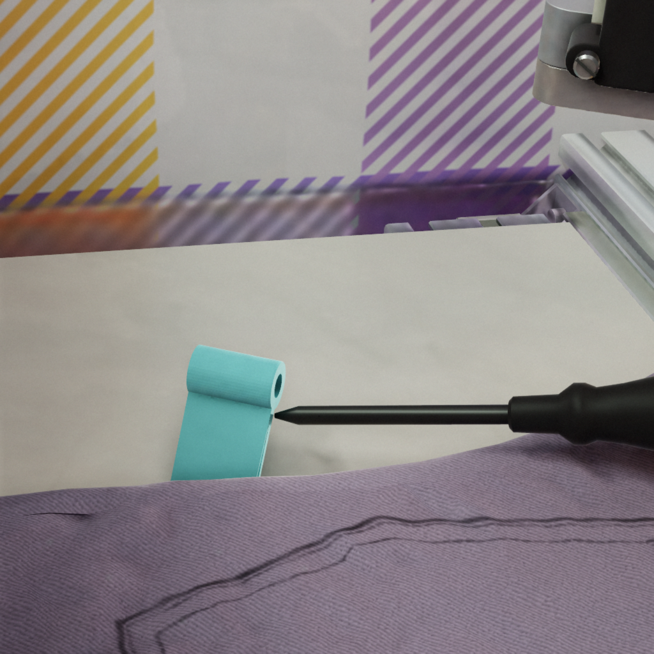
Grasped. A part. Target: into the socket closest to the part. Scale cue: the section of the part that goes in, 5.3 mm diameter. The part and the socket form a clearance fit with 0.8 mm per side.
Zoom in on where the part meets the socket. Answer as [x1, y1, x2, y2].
[240, 370, 370, 500]
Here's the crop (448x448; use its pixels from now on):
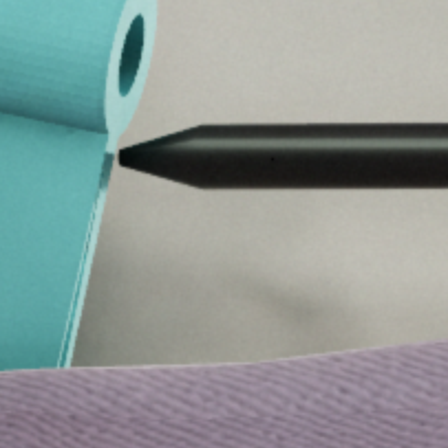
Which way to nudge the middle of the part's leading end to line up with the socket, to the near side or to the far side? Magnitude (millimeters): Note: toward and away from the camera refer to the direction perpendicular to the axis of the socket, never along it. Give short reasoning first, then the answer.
Leading end at (120, 157), socket at (131, 55)
Gap along the axis ≈ 0.3 mm
Pushed straight in, it lands at (116, 156)
Its miss has a component of 6.8 px to the far side
Scale that way ≈ 2.95 px/mm
Offset = 6.8 / 2.95 = 2.3 mm
Answer: Near side, 2.3 mm
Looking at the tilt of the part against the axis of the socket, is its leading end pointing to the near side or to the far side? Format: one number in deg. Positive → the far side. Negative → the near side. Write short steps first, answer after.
If it were straight, the part would be seen about 76° from end-on
It's seen about 72° from end-on
Its rear end leans 76 - 72 = 4° to the near side, so its leading end points to the far side
Answer: +4
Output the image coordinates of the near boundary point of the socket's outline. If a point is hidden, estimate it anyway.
(121, 52)
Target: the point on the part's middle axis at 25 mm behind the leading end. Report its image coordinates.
(421, 156)
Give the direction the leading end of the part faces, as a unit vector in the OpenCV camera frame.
[-0.96, 0.02, 0.27]
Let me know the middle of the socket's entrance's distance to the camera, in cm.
40.7 cm
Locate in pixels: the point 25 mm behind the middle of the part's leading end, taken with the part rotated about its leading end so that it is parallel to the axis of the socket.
(419, 220)
